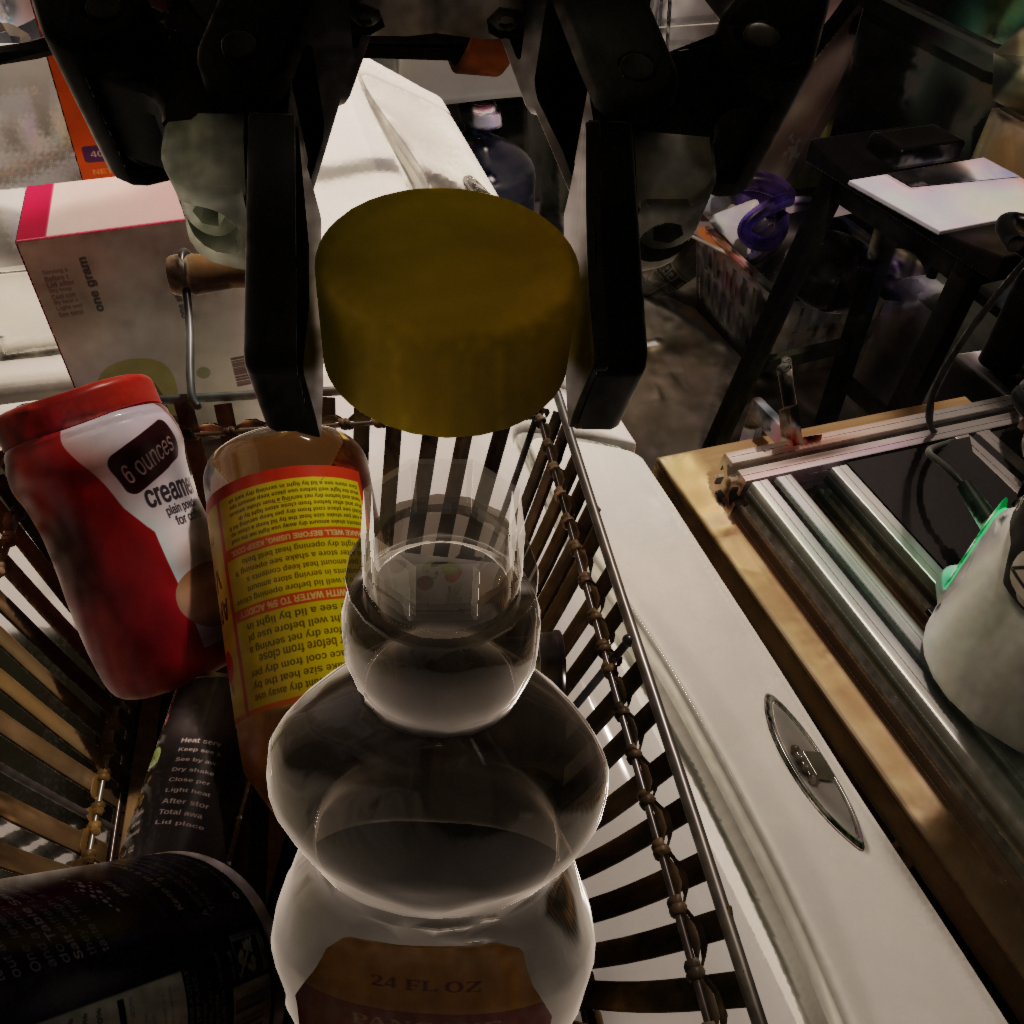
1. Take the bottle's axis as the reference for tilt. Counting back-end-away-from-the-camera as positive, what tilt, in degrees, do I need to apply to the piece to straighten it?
5.9 degrees
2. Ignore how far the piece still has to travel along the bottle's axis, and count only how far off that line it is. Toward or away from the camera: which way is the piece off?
Toward the camera
